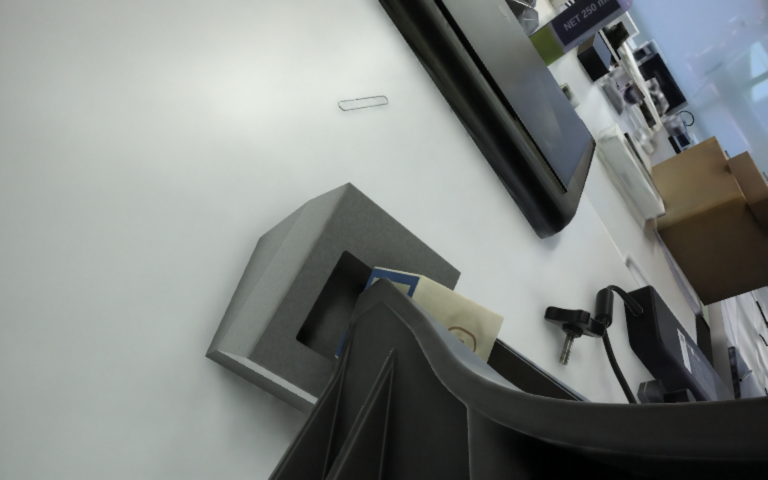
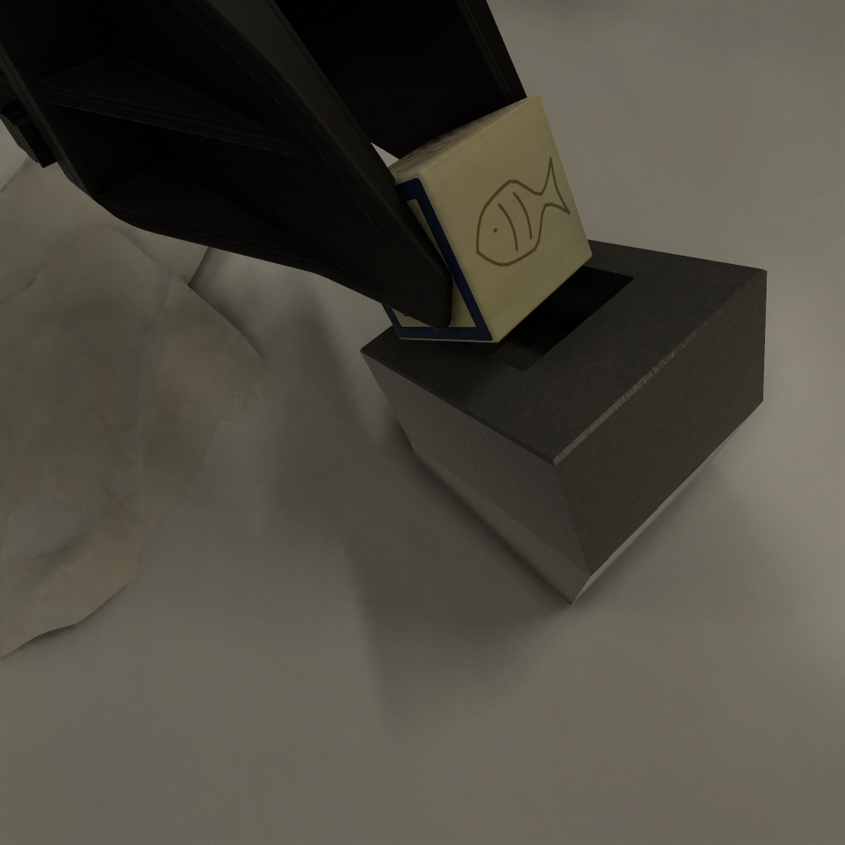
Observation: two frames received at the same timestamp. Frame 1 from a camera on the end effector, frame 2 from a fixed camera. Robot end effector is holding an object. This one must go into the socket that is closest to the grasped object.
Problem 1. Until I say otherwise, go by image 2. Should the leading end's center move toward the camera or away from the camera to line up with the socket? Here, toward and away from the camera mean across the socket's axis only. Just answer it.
away
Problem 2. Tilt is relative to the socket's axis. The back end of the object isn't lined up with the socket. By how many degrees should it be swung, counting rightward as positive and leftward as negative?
+5°
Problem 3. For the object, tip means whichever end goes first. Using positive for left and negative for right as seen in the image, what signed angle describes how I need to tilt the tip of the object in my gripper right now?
5°
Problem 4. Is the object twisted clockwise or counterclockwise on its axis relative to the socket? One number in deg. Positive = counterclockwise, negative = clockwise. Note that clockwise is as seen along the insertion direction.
9
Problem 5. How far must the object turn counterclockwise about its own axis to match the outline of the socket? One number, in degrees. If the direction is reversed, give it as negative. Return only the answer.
-9
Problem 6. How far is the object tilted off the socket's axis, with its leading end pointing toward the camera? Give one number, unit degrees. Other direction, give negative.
10
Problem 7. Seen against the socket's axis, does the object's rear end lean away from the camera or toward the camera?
away
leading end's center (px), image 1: (393, 327)
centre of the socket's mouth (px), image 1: (359, 318)
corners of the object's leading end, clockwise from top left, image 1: (373, 265), (447, 302), (411, 387), (333, 356)
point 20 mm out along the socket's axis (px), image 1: (395, 319)
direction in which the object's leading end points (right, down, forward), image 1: [-0.43, -0.03, 0.90]
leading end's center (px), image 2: (492, 300)
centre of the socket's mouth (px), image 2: (524, 304)
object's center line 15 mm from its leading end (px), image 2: (460, 229)
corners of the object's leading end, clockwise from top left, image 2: (399, 341), (487, 268), (594, 255), (497, 345)
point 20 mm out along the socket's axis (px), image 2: (498, 216)
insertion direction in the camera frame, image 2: [0.36, 0.69, 0.62]
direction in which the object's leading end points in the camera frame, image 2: [0.44, 0.77, 0.46]
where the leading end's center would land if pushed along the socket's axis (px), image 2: (501, 329)
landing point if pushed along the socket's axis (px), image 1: (381, 327)
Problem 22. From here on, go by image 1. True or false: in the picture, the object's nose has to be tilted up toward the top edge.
False
